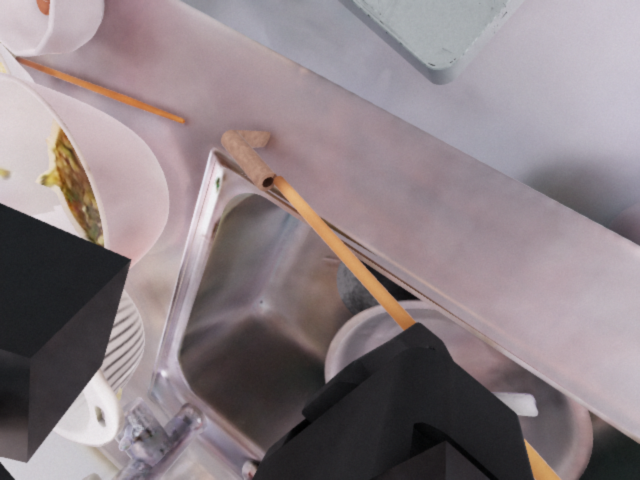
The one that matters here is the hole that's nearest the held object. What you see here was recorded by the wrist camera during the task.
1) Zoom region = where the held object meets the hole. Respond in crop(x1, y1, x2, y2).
crop(230, 130, 330, 230)
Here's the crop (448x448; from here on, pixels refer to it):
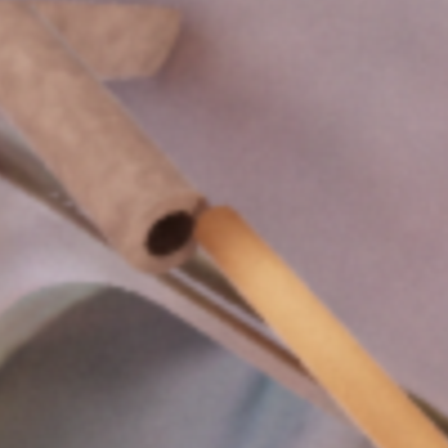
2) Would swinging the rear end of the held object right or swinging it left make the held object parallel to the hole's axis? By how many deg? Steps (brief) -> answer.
Leading end at (211, 221)
30 mm back along its center line: (341, 365)
If it were straight, that would be at (339, 365)
The difference has a component of 1.9 px right
At about 7.82 px/mm, that's 1.9 / 7.82 = 0.2 mm
Its rear end leans asin(0.2 / 30) = 0° that way
Final answer: 0°
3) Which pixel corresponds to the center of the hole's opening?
(169, 234)
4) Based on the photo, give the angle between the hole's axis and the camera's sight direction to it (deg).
52
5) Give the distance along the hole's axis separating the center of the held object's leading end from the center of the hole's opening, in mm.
1.7
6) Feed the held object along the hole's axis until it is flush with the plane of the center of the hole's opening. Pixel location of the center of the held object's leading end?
(204, 213)
